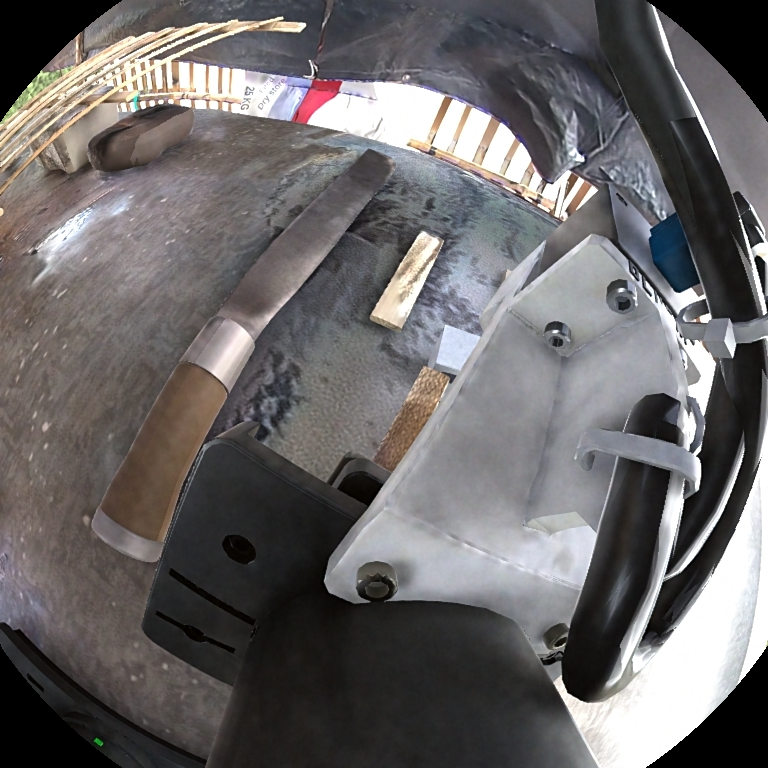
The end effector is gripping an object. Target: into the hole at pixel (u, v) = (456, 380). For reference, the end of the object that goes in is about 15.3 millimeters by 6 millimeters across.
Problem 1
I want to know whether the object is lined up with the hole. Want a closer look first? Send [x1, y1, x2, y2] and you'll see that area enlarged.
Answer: [350, 330, 510, 490]
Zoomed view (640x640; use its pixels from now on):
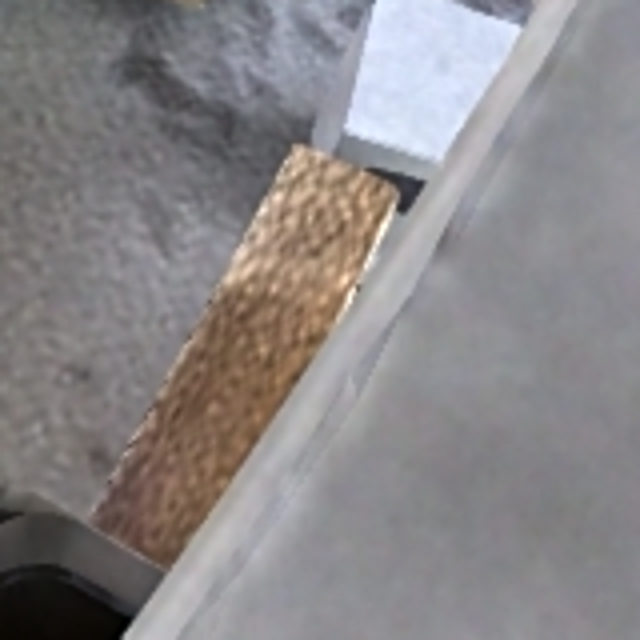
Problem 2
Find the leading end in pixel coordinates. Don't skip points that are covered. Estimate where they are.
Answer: [346, 173]
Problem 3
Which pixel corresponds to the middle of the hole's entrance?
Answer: [427, 202]
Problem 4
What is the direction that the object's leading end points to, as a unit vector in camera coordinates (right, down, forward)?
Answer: [0.47, -0.82, 0.32]
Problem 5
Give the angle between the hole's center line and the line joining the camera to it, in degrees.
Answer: 58°
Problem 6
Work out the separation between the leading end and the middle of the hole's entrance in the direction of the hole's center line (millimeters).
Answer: 4.6 mm
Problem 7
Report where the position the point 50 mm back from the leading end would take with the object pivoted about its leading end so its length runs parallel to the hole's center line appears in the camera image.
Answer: [254, 533]
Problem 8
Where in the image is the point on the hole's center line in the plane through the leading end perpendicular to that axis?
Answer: [421, 230]
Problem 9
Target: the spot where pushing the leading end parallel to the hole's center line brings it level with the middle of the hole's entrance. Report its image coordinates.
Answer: [353, 144]
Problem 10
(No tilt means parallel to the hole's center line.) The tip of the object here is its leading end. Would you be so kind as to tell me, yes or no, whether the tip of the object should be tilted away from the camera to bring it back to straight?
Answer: Yes
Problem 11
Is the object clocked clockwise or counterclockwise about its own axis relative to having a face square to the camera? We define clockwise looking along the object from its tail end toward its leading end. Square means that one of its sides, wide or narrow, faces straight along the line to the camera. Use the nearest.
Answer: Counterclockwise
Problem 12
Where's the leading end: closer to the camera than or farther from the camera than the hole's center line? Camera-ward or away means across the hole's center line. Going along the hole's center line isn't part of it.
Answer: Closer
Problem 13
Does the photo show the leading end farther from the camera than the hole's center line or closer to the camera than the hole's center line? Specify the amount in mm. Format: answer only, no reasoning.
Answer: Closer, 10.1 mm
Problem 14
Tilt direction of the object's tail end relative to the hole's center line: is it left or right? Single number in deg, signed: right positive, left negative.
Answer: -12
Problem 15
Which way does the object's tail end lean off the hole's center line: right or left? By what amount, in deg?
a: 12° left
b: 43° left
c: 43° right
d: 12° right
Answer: a
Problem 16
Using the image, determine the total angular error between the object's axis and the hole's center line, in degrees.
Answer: 14°
